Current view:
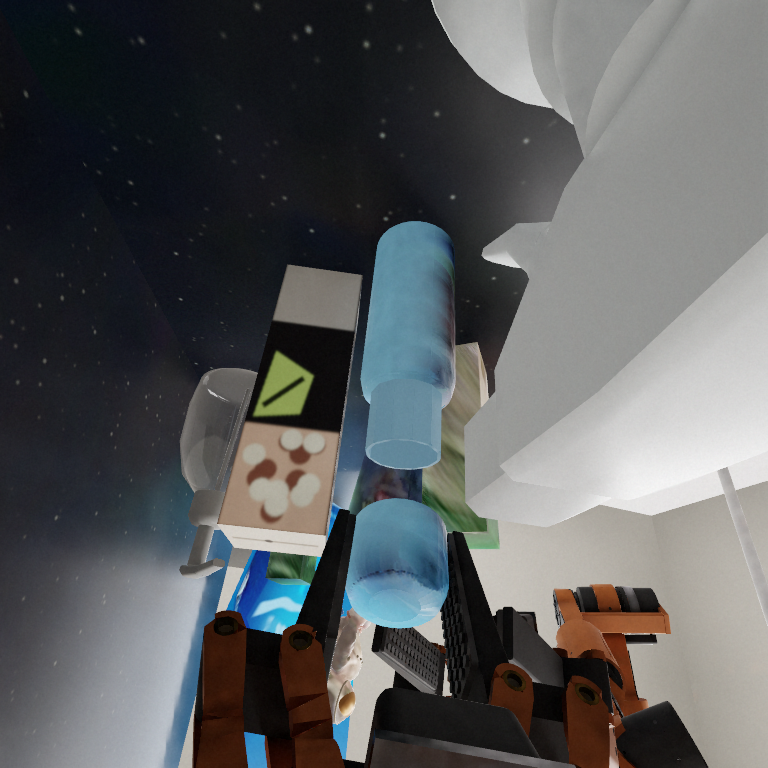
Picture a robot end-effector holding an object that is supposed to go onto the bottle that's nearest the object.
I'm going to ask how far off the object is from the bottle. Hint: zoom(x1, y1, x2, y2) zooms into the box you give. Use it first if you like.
zoom(290, 390, 540, 640)
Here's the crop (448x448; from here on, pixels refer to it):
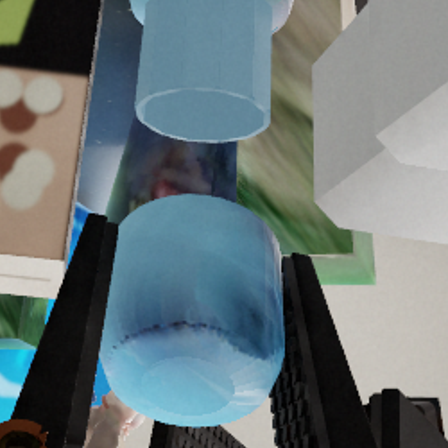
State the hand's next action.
Tilt the object's tail end 28° away from the camera, pivoting on its leading end. Move the object 0.0087 m towards the camera. Then guide it straight on.
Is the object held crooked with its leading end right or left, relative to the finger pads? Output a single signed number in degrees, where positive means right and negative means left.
0
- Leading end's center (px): (195, 256)
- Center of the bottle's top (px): (202, 117)
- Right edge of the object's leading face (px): (280, 263)
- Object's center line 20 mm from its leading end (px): (190, 332)
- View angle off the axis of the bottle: 67°
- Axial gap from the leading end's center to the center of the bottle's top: 0.0306 m
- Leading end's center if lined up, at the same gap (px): (195, 246)
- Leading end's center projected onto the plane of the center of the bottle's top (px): (203, 131)
